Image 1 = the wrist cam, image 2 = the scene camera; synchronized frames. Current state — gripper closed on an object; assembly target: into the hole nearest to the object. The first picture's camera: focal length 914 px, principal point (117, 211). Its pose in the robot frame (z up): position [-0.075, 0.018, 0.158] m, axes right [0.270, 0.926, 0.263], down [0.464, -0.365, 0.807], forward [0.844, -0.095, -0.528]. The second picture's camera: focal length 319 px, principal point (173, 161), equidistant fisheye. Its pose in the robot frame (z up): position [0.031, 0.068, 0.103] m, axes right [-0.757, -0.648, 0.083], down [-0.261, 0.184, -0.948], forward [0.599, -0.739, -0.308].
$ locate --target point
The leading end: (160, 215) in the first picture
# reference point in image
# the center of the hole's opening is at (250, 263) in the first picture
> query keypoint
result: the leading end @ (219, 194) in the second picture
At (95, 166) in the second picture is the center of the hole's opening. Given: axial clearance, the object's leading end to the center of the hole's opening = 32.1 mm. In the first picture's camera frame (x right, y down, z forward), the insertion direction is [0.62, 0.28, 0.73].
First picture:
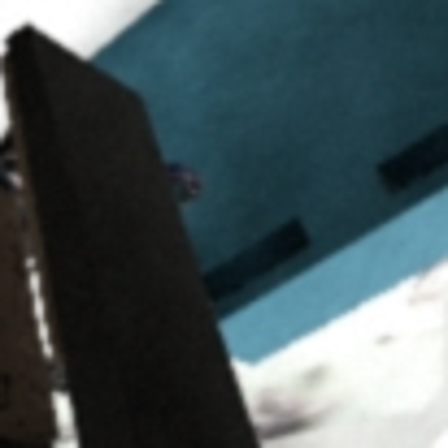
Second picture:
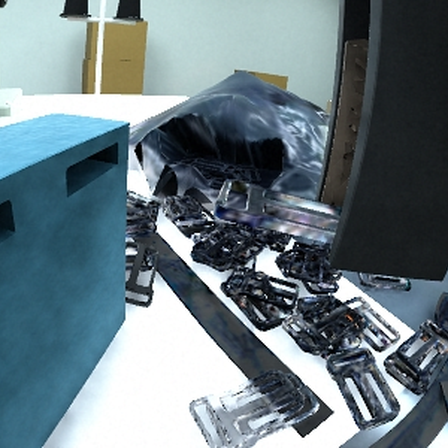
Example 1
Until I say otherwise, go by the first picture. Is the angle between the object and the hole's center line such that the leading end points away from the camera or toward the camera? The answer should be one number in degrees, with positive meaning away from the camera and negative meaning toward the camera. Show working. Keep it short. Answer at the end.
If it were straight, the object would be seen about 40° from end-on
It's seen about 44° from end-on
Its back end leans 44 - 40 = 4° away from the camera, so its leading end points toward the camera
Final answer: -4
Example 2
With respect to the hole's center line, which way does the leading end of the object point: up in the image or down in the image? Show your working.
Leading end at (160, 215)
10 mm back along its center line: (124, 196)
If it were straight, that would be at (125, 199)
The difference has a component of 2.3 px up in the image
At about 5.87 px/mm, that's 2.3 / 5.87 = 0.4 mm
Its back end leans asin(0.4 / 10) = 2° that way, so its leading end points down in the image
Final answer: down
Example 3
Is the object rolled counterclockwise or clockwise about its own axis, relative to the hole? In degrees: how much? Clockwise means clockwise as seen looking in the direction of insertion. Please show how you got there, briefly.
Across its leading end, its midline runs from (115, 242) to (207, 186)
Matched to the hole, that would run from (116, 245) to (206, 183)
So it's rolled about 4° clockwise
Final answer: clockwise, 4°
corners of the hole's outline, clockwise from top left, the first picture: (194, 280), (298, 215), (311, 244), (205, 309)
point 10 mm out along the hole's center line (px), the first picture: (224, 251)
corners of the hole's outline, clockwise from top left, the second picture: (65, 168), (118, 141), (117, 164), (67, 198)
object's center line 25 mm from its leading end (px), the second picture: (324, 219)
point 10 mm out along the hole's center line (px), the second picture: (131, 173)
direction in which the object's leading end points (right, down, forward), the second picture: [-0.95, -0.23, 0.22]
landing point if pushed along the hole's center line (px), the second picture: (93, 169)
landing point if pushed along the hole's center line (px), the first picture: (253, 258)
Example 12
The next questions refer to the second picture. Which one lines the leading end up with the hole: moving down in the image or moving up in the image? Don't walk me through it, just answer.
up
